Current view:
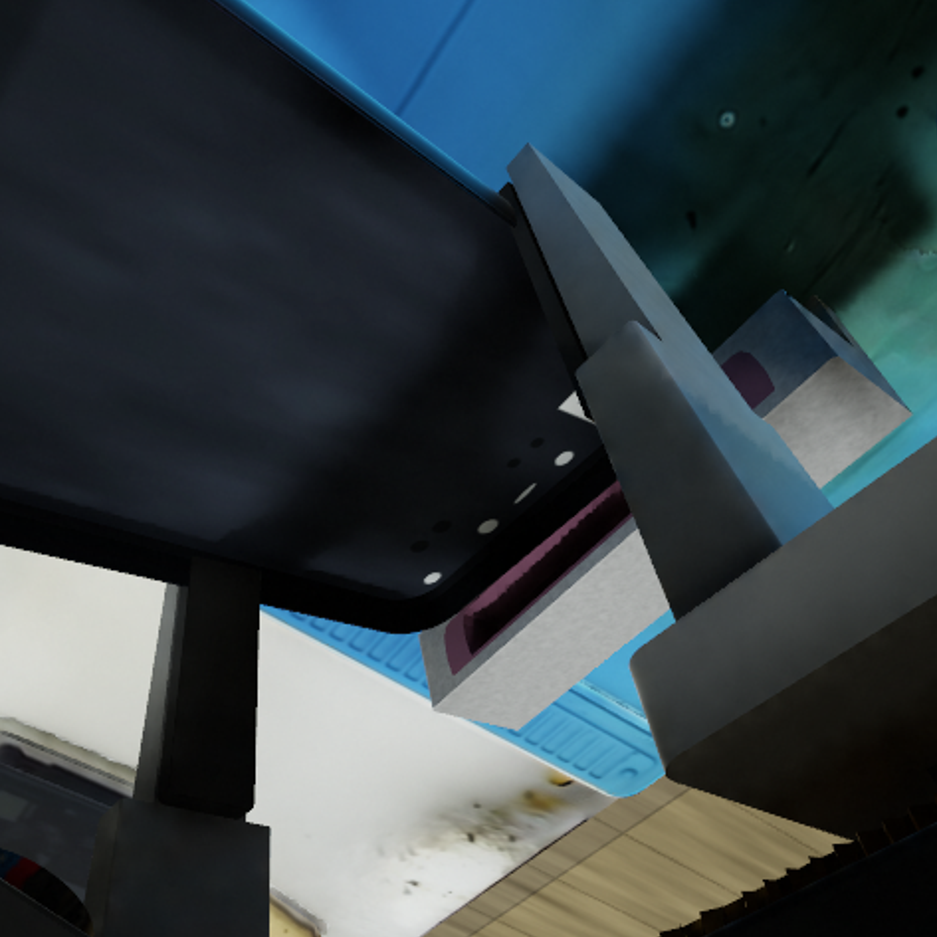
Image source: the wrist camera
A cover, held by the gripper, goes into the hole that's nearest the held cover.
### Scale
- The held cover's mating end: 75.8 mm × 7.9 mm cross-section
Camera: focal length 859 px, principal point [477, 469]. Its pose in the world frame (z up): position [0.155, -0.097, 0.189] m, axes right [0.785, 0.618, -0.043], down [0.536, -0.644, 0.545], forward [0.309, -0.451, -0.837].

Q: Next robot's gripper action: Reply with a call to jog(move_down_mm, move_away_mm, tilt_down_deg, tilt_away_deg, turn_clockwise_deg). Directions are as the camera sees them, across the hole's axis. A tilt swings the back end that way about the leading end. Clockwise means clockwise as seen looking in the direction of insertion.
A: jog(0.3, 12.7, 0, 8, -1)
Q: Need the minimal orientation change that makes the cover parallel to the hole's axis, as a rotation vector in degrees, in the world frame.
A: [1, -6, 4]
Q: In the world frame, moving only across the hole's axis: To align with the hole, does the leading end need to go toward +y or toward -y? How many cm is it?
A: -y, 0.73 cm
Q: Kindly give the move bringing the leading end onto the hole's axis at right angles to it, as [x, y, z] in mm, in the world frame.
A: [-3.3, -7.3, -9.8]
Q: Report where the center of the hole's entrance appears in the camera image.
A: [584, 526]
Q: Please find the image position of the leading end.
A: [556, 511]
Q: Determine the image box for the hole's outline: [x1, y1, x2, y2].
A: [460, 373, 744, 657]
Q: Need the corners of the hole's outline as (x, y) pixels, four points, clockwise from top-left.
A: [460, 615], [718, 373], [744, 411], [470, 657]
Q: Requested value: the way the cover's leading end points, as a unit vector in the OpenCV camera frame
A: [0.69, 0.30, 0.66]
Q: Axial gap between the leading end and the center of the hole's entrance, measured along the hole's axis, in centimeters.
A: 1.89 cm
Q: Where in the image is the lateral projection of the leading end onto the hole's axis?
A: [515, 496]
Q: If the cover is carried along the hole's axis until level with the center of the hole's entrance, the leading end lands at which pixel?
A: [626, 542]
